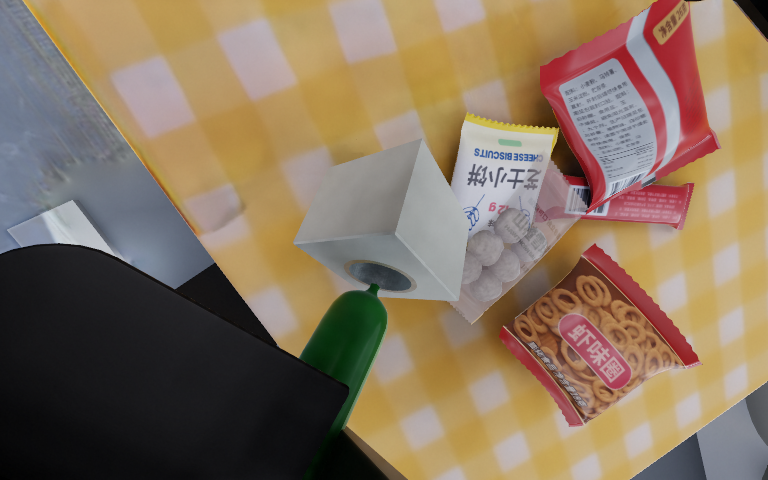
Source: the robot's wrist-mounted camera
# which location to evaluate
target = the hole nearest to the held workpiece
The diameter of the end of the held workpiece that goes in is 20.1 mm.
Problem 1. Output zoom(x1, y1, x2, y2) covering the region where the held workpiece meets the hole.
zoom(270, 200, 490, 420)
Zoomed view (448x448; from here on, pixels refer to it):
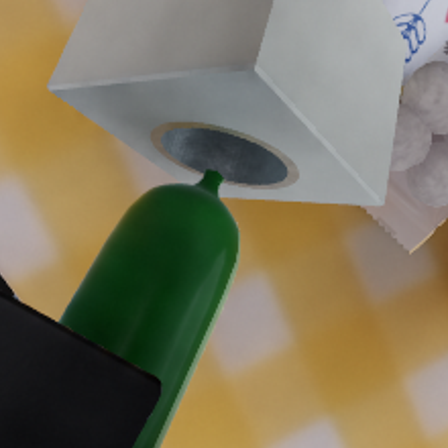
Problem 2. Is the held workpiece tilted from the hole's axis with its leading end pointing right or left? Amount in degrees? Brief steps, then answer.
Leading end at (217, 170)
30 mm back along its center line: (130, 339)
If it were straight, that would be at (163, 353)
The difference has a component of 35.7 px left
At about 6.62 px/mm, that's 35.7 / 6.62 = 5.4 mm
Its back end leans asin(5.4 / 30) = 10° that way, so its leading end points right
Final answer: 10 degrees right
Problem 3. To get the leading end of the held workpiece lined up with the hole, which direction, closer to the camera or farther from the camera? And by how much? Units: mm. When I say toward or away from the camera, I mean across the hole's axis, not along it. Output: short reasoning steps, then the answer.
Leading end at (217, 170), hole at (223, 158)
Gap along the axis ≈ 1.2 mm
Pushed straight in, it lands at (218, 164)
Its miss has a component of 7.4 px farther from the camera
Scale that way ≈ 1.97 px/mm
Offset = 7.4 / 1.97 = 3.8 mm
Final answer: 3.8 mm closer
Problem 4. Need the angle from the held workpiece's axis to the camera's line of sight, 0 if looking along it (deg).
71
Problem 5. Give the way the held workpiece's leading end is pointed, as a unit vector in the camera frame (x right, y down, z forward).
[0.42, -0.78, 0.47]
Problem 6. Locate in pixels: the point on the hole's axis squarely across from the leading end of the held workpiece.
(221, 164)
